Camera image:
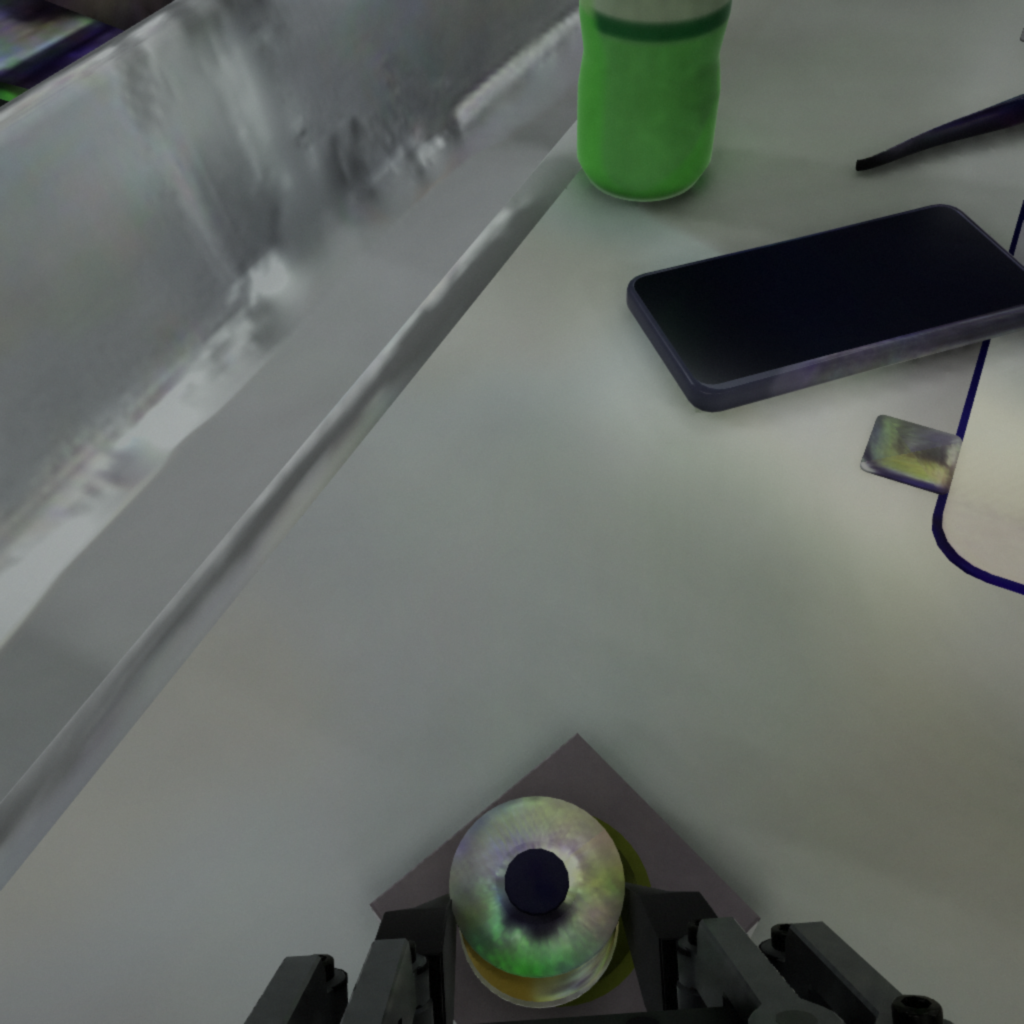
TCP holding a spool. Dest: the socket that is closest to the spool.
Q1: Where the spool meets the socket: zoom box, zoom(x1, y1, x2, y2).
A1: zoom(360, 624, 760, 1024)
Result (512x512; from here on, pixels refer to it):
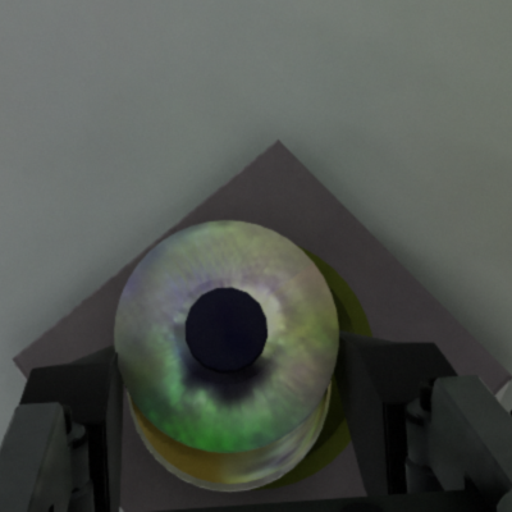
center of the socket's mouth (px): [251, 354]
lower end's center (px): [228, 379]
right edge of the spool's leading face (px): [330, 378]
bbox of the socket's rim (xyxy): [145, 250, 358, 471]
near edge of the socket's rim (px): [256, 471]
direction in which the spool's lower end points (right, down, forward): [0.04, 0.63, 0.77]
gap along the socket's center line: 11.8 mm
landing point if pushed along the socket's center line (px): [229, 398]

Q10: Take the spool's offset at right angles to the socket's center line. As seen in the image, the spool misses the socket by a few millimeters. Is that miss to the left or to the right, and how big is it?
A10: To the left, 4.6 mm

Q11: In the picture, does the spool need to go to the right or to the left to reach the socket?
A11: It needs to go to the right.

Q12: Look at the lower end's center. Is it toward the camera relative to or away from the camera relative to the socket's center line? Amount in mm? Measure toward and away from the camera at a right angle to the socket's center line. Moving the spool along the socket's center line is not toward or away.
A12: toward, 8.1 mm

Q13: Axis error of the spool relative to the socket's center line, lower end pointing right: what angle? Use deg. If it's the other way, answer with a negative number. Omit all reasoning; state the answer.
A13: 0
